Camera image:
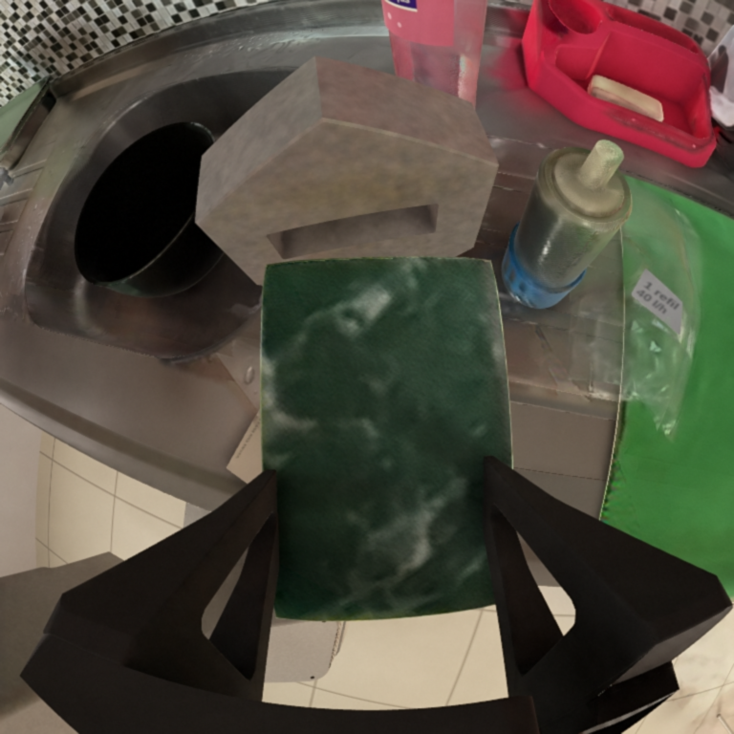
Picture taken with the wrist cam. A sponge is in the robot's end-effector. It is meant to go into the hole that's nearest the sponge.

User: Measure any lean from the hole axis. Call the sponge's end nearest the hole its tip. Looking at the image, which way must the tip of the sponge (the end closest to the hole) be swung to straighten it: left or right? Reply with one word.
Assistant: left
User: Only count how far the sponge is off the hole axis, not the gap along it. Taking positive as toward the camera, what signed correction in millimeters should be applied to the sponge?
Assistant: -31 mm
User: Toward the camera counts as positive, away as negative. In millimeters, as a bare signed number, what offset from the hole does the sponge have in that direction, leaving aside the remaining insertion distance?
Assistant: 31
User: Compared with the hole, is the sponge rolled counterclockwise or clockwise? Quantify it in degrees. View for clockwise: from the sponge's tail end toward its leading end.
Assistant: Clockwise, 7 degrees
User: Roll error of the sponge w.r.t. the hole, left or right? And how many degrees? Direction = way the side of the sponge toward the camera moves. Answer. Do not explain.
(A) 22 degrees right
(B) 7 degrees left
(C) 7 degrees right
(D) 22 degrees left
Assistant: C
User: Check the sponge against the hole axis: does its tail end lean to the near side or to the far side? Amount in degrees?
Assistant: Far side, 1 degree
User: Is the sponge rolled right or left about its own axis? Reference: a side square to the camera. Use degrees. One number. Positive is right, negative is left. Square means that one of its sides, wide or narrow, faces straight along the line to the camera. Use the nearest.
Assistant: 4
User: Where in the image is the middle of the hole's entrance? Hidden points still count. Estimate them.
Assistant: (354, 231)
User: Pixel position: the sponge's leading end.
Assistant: (378, 270)
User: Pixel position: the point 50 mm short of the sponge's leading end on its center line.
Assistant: (385, 417)
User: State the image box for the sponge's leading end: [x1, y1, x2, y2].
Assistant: [265, 256, 491, 287]
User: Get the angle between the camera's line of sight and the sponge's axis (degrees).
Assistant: 66 degrees
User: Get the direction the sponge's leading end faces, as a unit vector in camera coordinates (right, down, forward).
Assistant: [-0.04, -0.99, 0.16]
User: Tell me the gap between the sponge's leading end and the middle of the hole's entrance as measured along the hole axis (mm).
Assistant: 36 mm
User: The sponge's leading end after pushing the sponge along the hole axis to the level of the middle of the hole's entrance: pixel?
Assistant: (364, 189)
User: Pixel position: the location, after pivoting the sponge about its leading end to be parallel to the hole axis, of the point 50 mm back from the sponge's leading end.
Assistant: (401, 416)
